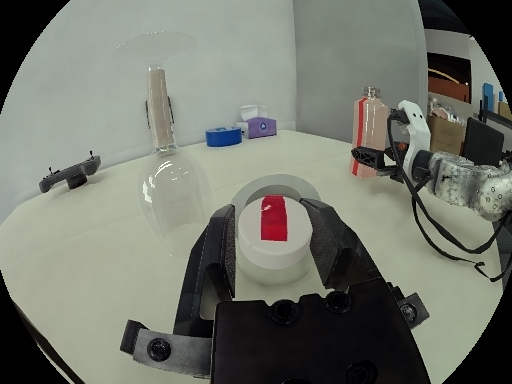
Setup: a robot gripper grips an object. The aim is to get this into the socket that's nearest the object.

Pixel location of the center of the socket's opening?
(273, 205)
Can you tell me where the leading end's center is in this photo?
(274, 236)
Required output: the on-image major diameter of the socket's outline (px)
60 px
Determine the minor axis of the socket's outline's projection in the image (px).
46 px
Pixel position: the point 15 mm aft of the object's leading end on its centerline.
(276, 220)
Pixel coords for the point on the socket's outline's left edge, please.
(244, 213)
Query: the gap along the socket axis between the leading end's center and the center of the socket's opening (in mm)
7 mm
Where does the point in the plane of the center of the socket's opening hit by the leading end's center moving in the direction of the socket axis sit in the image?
(276, 242)
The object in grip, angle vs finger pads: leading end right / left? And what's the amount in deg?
0°
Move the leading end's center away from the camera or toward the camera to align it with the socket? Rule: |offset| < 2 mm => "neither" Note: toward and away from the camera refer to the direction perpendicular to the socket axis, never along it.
away
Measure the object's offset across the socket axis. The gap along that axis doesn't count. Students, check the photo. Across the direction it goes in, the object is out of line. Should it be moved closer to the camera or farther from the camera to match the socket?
Farther
